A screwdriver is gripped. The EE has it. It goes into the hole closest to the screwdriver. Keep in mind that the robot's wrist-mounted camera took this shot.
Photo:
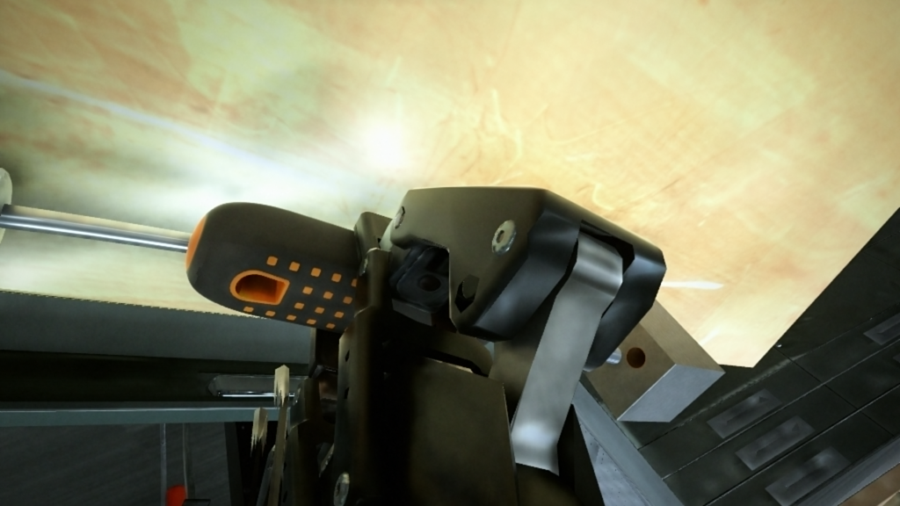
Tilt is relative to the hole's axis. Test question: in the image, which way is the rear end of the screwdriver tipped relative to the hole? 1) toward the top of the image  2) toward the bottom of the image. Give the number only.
1

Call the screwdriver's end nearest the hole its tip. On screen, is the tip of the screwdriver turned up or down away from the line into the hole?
down

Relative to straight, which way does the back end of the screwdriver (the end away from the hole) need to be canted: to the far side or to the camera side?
Camera side

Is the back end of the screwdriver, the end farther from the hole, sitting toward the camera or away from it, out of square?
Away from it

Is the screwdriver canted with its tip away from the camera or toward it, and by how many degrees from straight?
Tip toward the camera, 6°

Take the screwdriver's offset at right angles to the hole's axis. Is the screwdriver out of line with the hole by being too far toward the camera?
Yes
